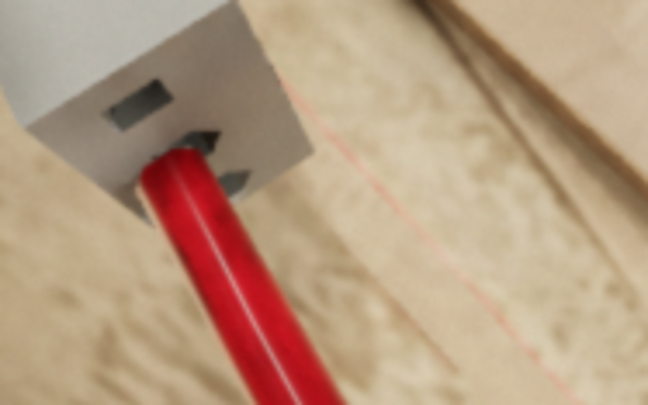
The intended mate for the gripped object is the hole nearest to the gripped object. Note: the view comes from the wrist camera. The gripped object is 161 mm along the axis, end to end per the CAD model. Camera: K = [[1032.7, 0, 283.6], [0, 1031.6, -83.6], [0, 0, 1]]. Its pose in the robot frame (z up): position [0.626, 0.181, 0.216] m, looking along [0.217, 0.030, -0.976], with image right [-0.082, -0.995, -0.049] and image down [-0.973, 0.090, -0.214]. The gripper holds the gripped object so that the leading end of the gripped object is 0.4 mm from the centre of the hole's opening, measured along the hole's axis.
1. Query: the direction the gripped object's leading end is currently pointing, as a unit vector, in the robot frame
[0.84, 0.46, -0.29]

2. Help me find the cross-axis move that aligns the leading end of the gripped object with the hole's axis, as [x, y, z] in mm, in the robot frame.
[0.6, -2.5, -1.9]

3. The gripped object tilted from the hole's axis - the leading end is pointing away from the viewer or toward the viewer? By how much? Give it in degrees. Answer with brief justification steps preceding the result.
If it were straight, the gripped object would be seen about 68° from end-on
It's seen about 69° from end-on
Its tail end leans 69 - 68 = 1° away from the viewer, so its leading end points toward the viewer
Answer: Toward, 1°

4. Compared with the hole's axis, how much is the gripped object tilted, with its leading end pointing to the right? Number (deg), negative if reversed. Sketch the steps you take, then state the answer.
Leading end at (164, 163)
30 mm back along its center line: (281, 375)
If it were straight, that would be at (279, 376)
The difference has a component of 2.2 px to the right
At about 8.79 px/mm, that's 2.2 / 8.79 = 0.3 mm
Its tail end leans asin(0.3 / 30) = 1° that way, so its leading end points to the left
Answer: -1

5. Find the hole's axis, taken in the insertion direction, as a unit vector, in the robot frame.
[0.84, 0.45, -0.30]

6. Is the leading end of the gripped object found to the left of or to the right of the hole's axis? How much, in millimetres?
Left, 2.7 mm

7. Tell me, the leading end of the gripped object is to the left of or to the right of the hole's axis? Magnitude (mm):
Left, 2.7 mm
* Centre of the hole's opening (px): (183, 154)
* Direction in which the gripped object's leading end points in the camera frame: [-0.51, -0.71, 0.48]
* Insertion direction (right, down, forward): [-0.50, -0.71, 0.49]
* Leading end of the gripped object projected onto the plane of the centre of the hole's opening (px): (163, 161)
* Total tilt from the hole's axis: 1°
